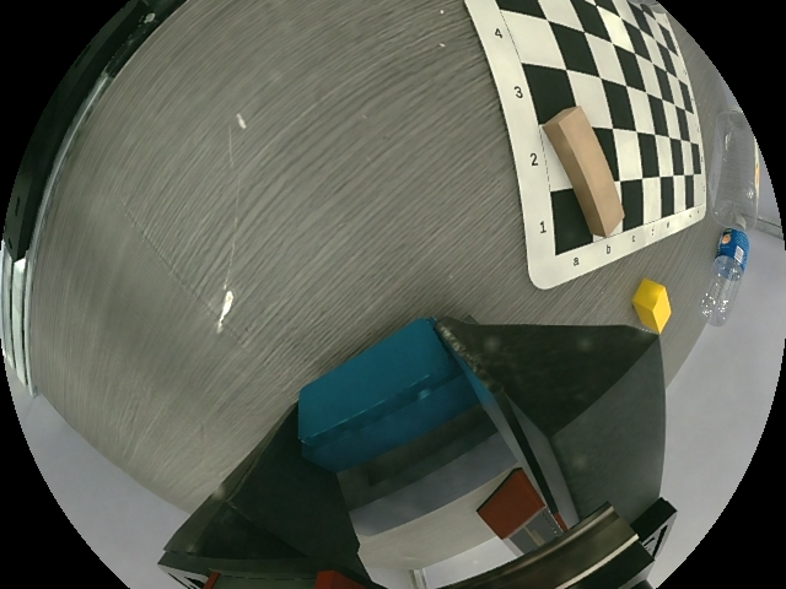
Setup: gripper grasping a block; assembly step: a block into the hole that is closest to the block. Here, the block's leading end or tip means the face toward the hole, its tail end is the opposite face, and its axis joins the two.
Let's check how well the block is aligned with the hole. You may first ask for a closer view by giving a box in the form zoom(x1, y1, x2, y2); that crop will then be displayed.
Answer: zoom(290, 290, 570, 570)
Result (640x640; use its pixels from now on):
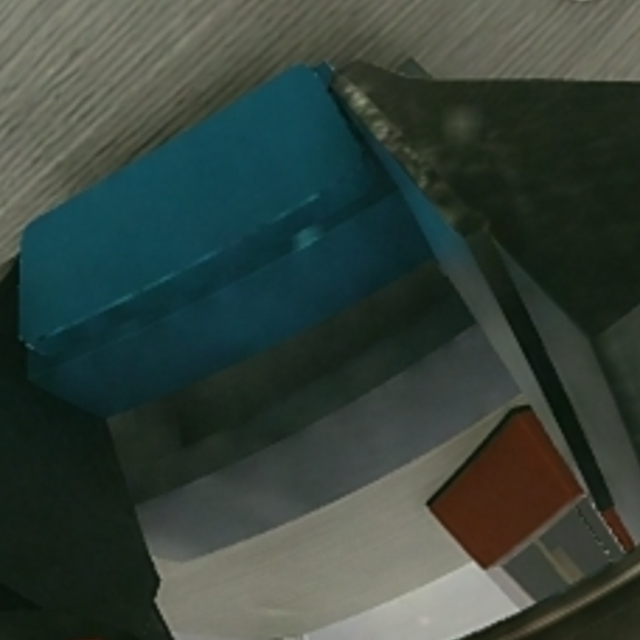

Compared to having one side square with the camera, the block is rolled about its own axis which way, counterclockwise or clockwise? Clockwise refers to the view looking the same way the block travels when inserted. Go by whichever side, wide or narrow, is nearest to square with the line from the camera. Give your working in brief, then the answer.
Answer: Across its leading end, its midline runs from (96, 347) to (402, 184)
Square to the camera, that would run from (114, 399) to (361, 146)
So it's rolled about 23° clockwise
Answer: clockwise

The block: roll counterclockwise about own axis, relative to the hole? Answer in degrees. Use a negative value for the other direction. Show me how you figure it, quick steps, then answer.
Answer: Across its leading end, its midline runs from (96, 347) to (402, 184)
Matched to the hole, that would run from (96, 351) to (400, 181)
So it's rolled about 1° clockwise
Answer: -1

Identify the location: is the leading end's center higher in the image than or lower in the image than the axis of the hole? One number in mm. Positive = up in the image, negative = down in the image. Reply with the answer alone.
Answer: 4.5

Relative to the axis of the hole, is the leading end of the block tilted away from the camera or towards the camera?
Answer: away

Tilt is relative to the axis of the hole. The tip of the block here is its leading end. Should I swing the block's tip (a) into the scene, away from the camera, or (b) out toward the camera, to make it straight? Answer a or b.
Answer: b

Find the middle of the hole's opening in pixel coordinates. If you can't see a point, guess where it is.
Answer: (264, 325)

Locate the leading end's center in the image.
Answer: (241, 276)

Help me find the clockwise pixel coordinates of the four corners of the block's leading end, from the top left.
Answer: (90, 284), (366, 128), (445, 250), (104, 420)

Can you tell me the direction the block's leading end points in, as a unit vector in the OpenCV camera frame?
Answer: [0.48, 0.72, 0.50]

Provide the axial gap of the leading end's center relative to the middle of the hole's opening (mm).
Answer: 12.9

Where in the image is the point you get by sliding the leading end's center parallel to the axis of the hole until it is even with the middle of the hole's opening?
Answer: (282, 309)

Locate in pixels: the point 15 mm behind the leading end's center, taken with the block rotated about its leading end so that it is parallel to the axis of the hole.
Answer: (187, 231)

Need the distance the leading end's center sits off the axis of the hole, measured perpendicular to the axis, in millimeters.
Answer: 4.6
